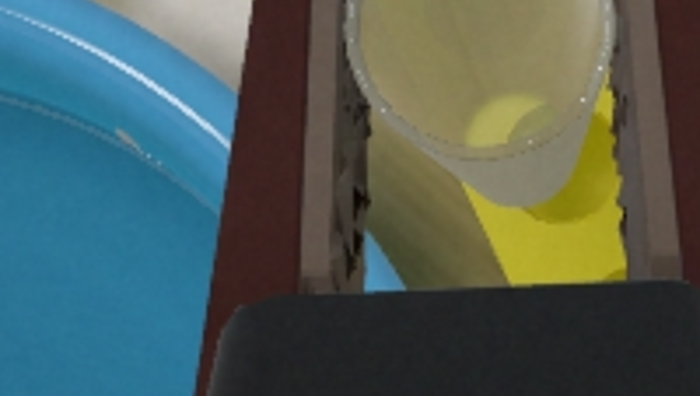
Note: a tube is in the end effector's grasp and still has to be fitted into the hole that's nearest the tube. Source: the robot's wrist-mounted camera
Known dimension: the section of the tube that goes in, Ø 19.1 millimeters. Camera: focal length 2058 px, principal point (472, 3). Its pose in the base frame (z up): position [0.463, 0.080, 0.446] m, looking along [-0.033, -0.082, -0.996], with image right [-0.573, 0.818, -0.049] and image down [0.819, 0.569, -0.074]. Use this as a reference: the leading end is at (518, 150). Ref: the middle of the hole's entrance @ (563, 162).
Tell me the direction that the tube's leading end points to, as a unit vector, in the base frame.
[0.04, 0.02, -1.00]
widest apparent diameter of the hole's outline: 125 px
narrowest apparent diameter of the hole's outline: 123 px

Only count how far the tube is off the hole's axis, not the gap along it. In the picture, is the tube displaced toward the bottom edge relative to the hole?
No

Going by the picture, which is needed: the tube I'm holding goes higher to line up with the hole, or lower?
lower

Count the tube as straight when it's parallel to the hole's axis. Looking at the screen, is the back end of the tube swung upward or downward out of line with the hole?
upward

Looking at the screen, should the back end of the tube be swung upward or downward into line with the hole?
downward

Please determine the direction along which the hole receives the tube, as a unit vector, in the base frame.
[0.00, 0.00, -1.00]
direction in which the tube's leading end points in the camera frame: [0.04, 0.12, 0.99]
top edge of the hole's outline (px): (562, 100)

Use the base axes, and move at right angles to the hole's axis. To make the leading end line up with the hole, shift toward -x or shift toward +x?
-x

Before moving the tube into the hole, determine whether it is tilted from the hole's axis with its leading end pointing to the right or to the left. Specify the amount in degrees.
left, 1°
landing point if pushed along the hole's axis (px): (520, 151)
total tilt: 3°
